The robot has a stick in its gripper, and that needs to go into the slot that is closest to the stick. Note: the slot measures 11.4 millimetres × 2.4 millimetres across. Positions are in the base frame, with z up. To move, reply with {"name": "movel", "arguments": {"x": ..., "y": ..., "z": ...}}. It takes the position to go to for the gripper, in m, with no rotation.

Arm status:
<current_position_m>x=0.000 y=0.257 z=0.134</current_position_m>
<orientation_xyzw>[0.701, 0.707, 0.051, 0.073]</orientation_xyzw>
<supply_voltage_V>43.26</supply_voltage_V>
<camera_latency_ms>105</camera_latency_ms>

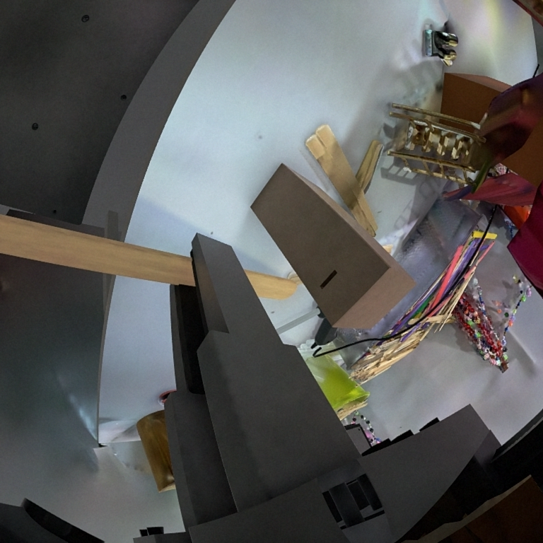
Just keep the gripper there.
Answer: {"name": "movel", "arguments": {"x": 0.000, "y": 0.257, "z": 0.134}}
